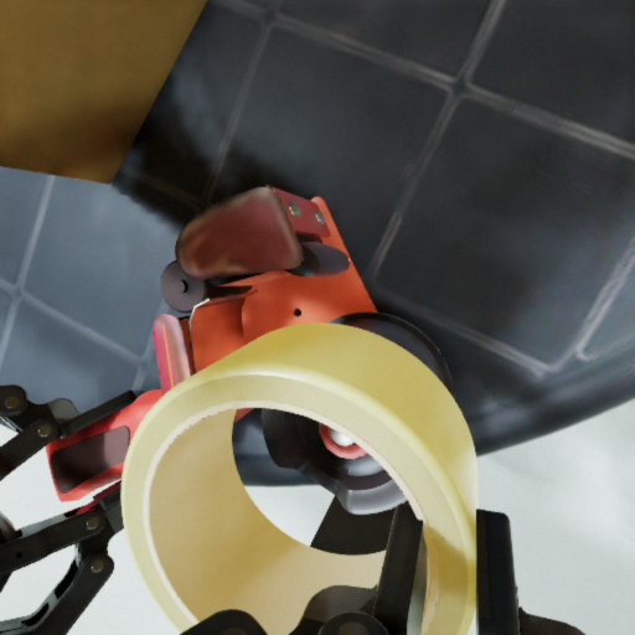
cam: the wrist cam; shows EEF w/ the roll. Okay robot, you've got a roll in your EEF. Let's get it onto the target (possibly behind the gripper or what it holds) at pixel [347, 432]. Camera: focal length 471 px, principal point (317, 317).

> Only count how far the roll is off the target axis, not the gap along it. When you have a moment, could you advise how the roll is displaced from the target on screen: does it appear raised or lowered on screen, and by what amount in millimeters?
Lowered, 3 mm
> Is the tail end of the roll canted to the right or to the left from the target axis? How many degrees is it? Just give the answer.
1.7° left
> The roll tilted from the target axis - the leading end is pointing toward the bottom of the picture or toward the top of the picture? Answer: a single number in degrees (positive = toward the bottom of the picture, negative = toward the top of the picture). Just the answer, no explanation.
-4.8
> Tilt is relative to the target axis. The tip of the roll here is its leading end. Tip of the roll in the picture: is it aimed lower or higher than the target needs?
higher
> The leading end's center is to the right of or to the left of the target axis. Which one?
left
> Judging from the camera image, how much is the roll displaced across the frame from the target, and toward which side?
2 mm toward the left
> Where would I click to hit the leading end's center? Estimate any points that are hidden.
(329, 457)
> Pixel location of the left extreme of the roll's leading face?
(207, 441)
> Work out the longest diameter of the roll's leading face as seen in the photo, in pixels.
285
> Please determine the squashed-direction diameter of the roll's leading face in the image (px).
242
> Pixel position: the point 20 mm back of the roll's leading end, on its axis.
(311, 488)
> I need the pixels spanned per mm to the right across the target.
2.5
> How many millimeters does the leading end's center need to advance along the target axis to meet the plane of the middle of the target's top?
19 mm
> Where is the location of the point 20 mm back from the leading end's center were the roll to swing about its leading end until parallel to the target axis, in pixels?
(313, 483)
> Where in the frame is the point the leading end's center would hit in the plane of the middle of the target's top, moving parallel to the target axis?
(341, 438)
